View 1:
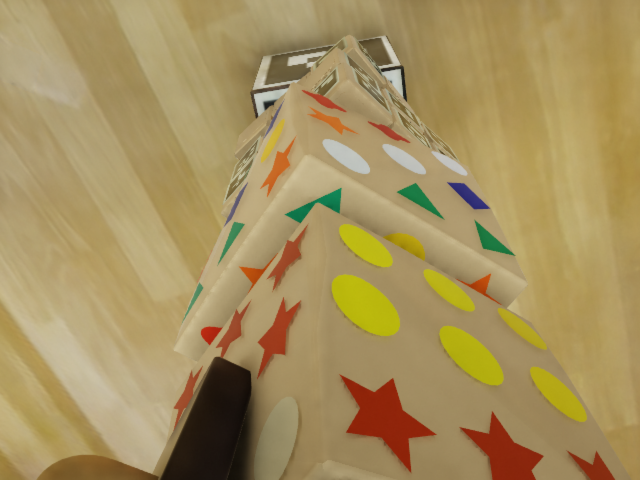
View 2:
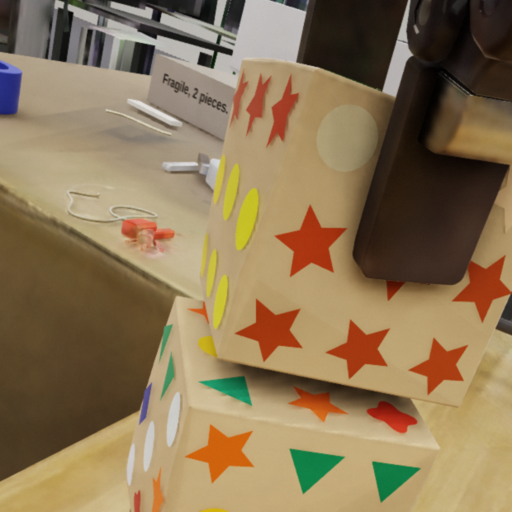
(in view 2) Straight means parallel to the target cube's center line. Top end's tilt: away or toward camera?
away
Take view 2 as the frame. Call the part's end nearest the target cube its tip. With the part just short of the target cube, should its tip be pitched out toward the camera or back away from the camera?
Back away from the camera
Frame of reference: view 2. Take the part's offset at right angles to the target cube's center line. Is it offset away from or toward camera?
Away
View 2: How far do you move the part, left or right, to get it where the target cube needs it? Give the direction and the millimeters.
2.1 mm left
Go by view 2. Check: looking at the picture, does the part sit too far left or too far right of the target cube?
Too far right
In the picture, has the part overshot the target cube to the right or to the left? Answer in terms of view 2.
It has overshot to the right.
